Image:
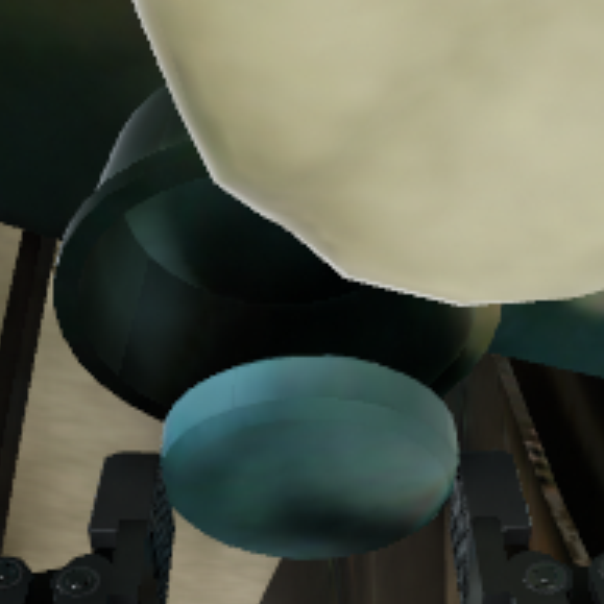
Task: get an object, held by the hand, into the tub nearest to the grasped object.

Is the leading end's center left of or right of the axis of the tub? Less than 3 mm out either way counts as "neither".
right
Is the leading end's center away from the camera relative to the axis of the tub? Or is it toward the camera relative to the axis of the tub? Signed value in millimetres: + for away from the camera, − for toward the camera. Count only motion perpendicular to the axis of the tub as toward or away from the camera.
4.3
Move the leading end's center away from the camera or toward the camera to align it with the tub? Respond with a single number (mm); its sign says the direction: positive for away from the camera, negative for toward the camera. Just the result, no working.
-4.3
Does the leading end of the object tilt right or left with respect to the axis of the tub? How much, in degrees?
0 deg
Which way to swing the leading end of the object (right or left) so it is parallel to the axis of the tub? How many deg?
0 deg
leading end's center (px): (309, 434)
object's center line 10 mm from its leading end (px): (310, 489)
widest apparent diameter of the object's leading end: 283 px
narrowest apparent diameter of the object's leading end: 157 px
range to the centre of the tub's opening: 19.5 cm
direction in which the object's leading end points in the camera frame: [-0.03, -0.58, 0.81]
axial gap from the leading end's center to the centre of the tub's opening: 20.2 mm
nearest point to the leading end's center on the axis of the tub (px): (276, 417)
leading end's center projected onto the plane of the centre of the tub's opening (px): (307, 332)
